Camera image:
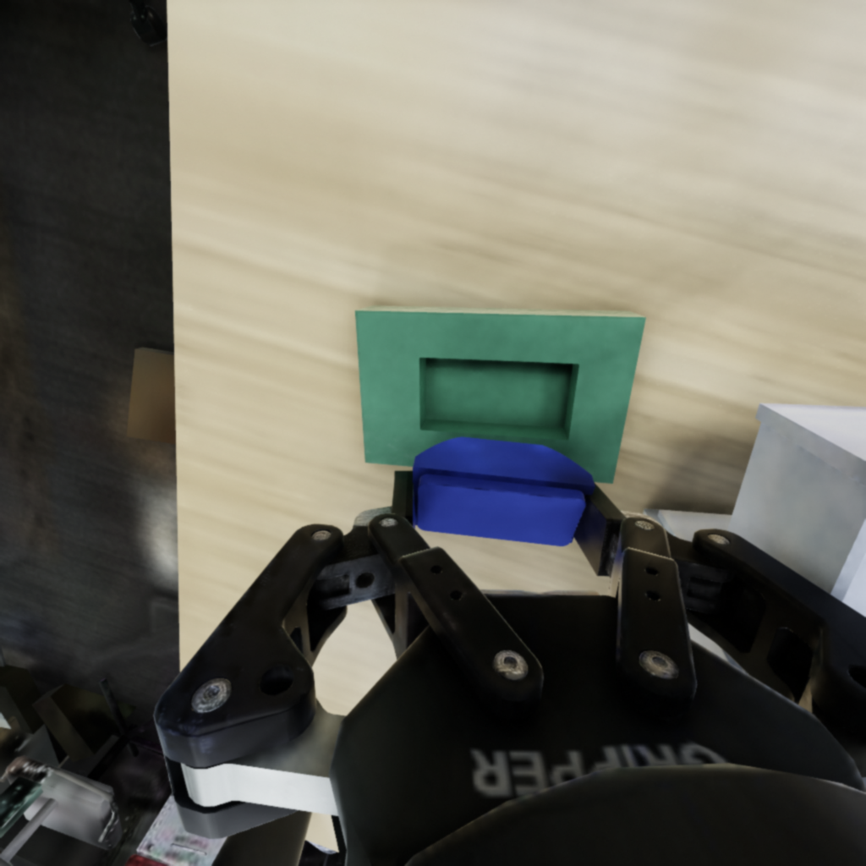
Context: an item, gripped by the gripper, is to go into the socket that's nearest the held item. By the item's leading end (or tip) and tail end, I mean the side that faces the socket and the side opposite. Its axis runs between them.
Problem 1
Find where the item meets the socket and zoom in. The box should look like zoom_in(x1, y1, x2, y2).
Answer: zoom_in(370, 330, 660, 620)
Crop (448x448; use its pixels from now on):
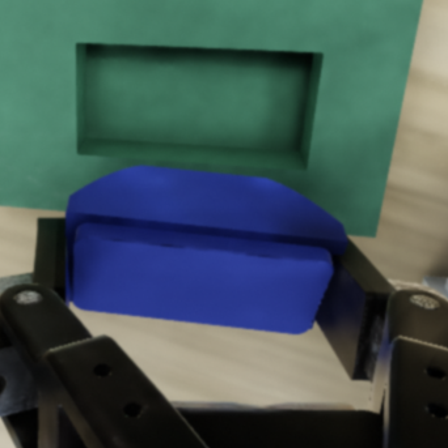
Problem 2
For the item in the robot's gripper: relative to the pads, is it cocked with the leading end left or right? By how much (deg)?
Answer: 6.0 deg right
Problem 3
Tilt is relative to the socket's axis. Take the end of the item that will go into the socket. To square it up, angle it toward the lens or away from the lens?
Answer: Away from the lens
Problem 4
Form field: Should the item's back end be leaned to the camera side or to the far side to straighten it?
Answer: The back end should be leaned 15.7° to the camera side.
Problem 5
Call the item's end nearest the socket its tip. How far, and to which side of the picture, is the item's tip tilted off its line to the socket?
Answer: 3.8° to the left
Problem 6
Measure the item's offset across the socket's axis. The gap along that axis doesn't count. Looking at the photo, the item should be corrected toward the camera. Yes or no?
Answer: Yes
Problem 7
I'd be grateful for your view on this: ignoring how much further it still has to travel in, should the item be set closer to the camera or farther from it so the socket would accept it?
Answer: closer
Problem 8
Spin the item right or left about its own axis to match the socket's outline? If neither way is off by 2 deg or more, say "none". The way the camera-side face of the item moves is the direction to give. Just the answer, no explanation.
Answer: Left
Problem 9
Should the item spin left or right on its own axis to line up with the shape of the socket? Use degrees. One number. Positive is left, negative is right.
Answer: 4.6
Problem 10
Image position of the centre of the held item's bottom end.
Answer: (194, 217)
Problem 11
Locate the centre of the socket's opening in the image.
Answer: (192, 107)
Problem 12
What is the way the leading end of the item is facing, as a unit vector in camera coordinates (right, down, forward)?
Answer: [0.10, -0.62, 0.78]
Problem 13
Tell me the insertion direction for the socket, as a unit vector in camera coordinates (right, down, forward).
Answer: [0.17, -0.38, 0.91]
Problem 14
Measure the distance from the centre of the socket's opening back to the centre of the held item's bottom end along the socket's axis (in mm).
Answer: 14.9
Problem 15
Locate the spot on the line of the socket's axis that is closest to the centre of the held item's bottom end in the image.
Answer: (190, 124)
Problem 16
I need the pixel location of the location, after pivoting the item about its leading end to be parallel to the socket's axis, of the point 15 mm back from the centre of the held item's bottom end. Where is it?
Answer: (192, 246)
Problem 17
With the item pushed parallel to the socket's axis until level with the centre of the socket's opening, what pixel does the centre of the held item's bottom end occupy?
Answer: (195, 194)
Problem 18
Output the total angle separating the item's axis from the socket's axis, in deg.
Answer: 16.2
